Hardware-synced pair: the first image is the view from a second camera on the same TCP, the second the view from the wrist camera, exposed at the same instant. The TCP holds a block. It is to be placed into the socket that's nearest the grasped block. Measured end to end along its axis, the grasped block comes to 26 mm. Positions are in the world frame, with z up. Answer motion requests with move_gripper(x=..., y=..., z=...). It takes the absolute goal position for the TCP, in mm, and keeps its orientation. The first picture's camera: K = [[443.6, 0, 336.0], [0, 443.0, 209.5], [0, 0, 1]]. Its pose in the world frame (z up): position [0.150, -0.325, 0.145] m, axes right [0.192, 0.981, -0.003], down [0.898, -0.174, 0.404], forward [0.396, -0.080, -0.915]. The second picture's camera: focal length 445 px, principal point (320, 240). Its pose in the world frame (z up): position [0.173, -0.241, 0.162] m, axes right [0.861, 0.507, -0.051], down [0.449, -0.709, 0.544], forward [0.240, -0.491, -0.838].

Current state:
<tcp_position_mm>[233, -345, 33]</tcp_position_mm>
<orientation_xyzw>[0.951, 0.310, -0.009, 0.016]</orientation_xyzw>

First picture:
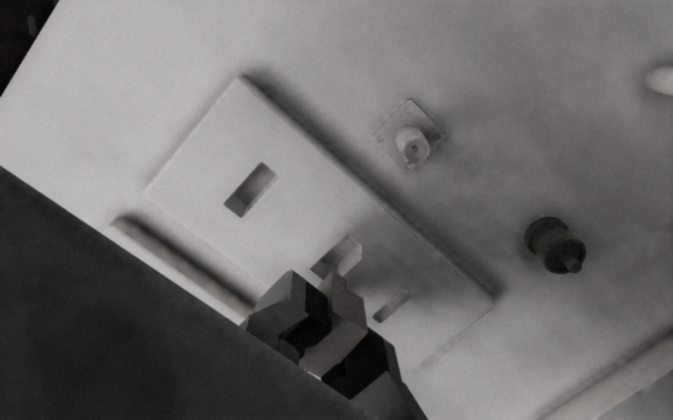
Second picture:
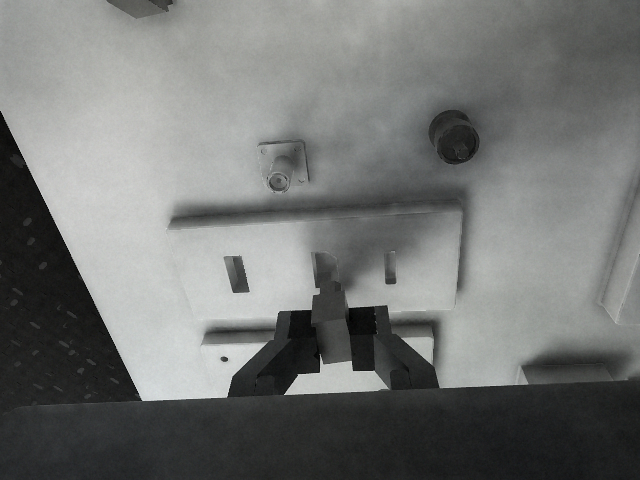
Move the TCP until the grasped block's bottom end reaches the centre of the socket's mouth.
move_gripper(x=225, y=-340, z=26)
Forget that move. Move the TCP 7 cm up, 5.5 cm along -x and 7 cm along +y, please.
move_gripper(x=178, y=-275, z=103)
